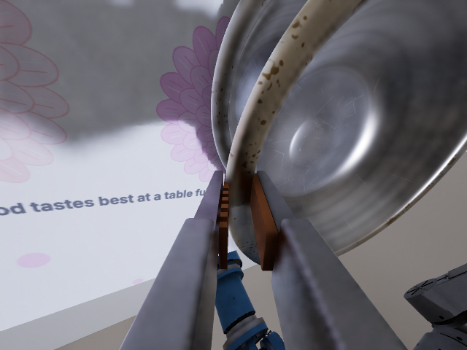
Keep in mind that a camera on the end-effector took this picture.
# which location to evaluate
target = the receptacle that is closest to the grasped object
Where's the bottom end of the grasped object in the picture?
[313, 143]
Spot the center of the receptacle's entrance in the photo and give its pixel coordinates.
[313, 110]
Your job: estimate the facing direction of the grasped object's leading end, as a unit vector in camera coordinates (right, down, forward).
[-0.31, -0.49, 0.81]
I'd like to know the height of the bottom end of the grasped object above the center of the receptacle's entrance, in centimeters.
1.53 cm
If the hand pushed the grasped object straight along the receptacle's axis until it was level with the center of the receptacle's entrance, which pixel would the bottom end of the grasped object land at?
[300, 138]
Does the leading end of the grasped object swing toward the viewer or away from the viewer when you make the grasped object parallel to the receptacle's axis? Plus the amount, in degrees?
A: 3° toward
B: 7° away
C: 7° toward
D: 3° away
C
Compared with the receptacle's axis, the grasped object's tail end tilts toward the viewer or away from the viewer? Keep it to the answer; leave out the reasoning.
Toward
